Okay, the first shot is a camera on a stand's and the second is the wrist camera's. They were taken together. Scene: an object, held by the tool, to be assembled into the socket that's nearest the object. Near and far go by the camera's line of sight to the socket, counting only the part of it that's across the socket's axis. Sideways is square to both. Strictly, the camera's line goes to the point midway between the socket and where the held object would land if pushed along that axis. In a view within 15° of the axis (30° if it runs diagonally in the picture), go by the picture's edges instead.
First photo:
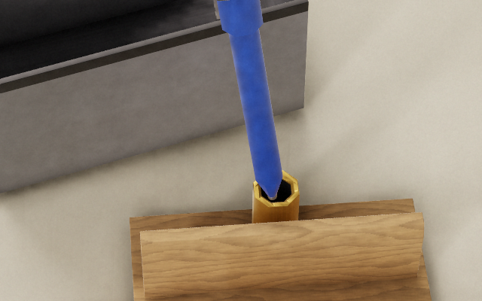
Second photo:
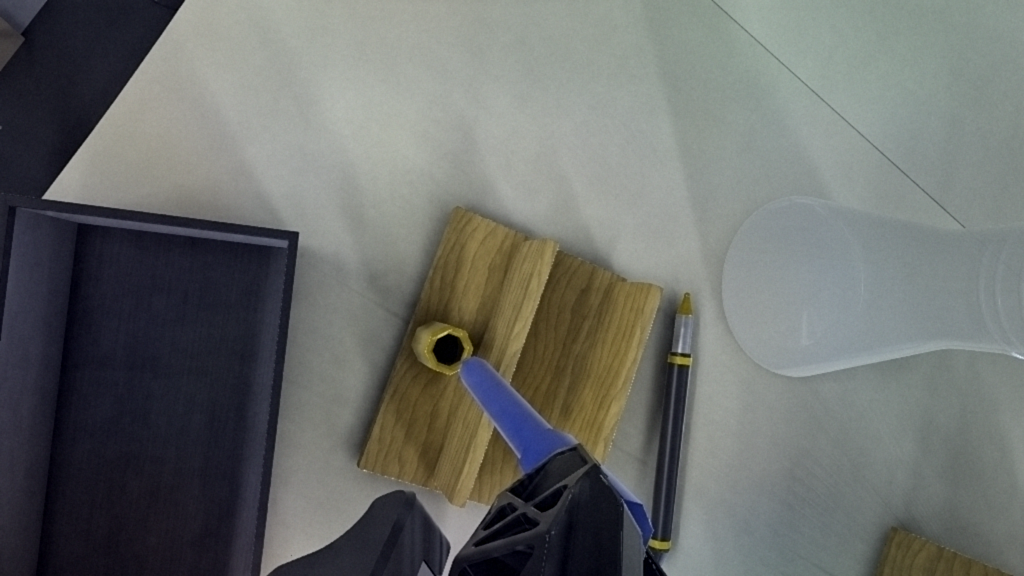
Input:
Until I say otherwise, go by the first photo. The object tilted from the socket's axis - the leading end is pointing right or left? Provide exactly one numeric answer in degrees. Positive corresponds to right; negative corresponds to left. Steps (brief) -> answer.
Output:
Leading end at (272, 198)
50 mm back along its center line: (258, 113)
If it were straight, that would be at (275, 114)
The difference has a component of 17.0 px left
At about 2.87 px/mm, that's 17.0 / 2.87 = 5.9 mm
Its rear end leans asin(5.9 / 50) = 7° that way, so its leading end points right
Answer: 7

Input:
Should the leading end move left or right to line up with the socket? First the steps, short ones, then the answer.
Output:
Leading end at (272, 198), socket at (276, 188)
Gap along the axis ≈ 3.0 mm
Pushed straight in, it lands at (272, 202)
Its miss has a component of 3.1 px left
Scale that way ≈ 2.67 px/mm
Offset = 3.1 / 2.67 = 1.2 mm
Answer: right

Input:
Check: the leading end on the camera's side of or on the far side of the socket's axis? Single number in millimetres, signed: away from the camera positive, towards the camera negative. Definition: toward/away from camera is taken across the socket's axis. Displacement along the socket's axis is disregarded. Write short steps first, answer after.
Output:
The first photo: leading end at (272, 198), socket at (276, 188)
The second photo: leading end at (465, 361), socket at (449, 350)
Let g be the gap along the axis, d the offset away from the first photo's camera, and s the offset to the right in the first photo
s ≈ -1.2 mm
In the first photo it looks -3.7 mm out along the axis: 0.59 g + 0.81 d = -3.7
In the second photo it looks 7.2 mm out along the axis: 0.25 g - 0.97 d + 0.04 s = 7.2
Solving: g = 2.9 mm, d = -6.7 mm
Answer: -6.7
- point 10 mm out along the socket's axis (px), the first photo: (276, 172)
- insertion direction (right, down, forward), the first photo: [0.00, 0.61, 0.79]
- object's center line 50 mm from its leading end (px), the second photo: (498, 399)
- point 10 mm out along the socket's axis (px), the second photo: (456, 353)
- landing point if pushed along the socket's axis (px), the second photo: (463, 360)
